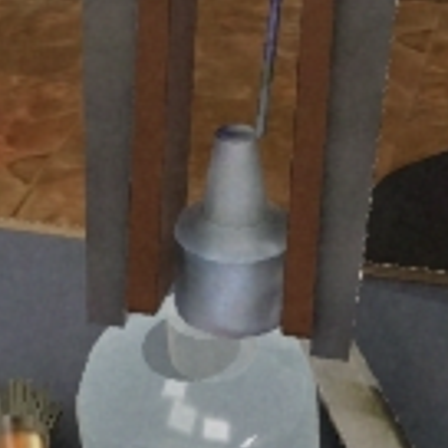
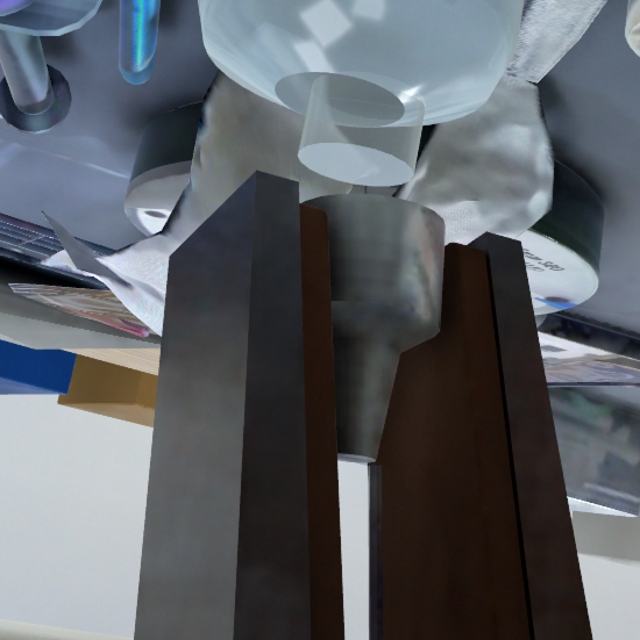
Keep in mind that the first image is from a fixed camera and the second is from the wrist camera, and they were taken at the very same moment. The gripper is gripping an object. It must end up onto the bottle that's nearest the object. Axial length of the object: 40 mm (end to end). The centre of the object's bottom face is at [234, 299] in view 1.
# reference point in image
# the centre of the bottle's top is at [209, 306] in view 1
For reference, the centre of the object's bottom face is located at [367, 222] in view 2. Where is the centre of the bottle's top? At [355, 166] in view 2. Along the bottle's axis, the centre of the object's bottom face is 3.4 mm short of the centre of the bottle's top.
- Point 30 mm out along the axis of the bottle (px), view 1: [189, 70]
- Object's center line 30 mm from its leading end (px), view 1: [235, 40]
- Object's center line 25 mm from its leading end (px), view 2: [344, 526]
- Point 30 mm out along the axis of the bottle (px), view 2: [289, 538]
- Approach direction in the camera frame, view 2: [0.19, -0.94, 0.28]
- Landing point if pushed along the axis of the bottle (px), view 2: [374, 184]
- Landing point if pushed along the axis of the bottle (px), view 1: [236, 324]

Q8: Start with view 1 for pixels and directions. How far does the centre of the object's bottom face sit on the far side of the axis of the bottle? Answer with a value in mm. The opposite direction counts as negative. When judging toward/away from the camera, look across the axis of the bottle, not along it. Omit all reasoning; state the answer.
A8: -3

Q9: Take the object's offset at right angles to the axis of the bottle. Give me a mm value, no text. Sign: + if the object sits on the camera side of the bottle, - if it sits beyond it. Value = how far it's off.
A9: 3

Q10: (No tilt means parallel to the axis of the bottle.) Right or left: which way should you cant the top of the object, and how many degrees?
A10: Left, 3.7 degrees

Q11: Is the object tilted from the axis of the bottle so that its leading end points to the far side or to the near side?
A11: Near side
